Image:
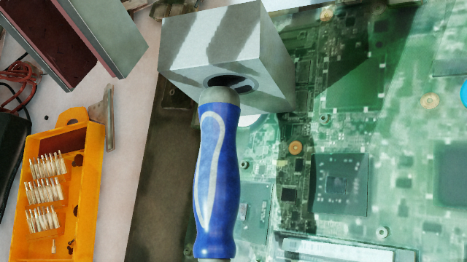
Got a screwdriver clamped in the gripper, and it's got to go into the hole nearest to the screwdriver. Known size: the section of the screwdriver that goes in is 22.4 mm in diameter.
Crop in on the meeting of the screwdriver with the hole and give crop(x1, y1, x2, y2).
crop(90, 10, 330, 250)
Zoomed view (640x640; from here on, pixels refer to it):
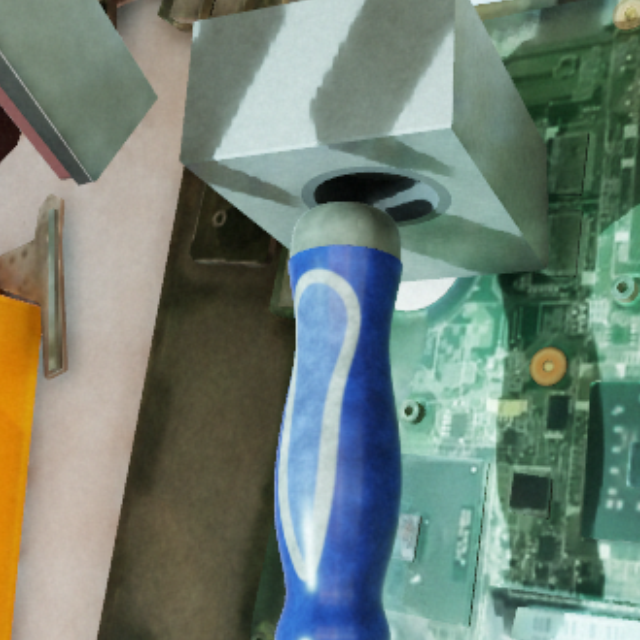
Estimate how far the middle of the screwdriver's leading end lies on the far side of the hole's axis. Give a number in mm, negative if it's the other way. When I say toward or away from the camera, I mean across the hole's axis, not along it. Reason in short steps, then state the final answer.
Leading end at (347, 210), hole at (376, 198)
Gap along the axis ≈ 0.9 mm
Pushed straight in, it lands at (347, 206)
Its miss has a component of 9.3 px away from the camera
Scale that way ≈ 1.95 px/mm
Offset = 9.3 / 1.95 = 4.8 mm
Answer: 4.8
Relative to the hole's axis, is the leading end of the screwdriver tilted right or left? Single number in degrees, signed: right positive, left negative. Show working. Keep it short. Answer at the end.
Leading end at (347, 210)
50 mm back along its center line: (339, 449)
If it were straight, that would be at (334, 449)
The difference has a component of 5.1 px right
At about 5.2 px/mm, that's 5.1 / 5.2 = 1.0 mm
Its rear end leans asin(1.0 / 50) = 1° that way, so its leading end points left
Answer: -1
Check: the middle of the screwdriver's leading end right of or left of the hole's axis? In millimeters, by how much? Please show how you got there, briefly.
Leading end at (347, 210), hole at (376, 198)
Gap along the axis ≈ 0.9 mm
Pushed straight in, it lands at (347, 206)
Its miss has a component of 28.0 px left
Scale that way ≈ 4.89 px/mm
Offset = 28.0 / 4.89 = 5.7 mm
Answer: 5.7 mm left
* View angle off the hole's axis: 66°
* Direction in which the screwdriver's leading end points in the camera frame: [0.02, -0.95, 0.30]
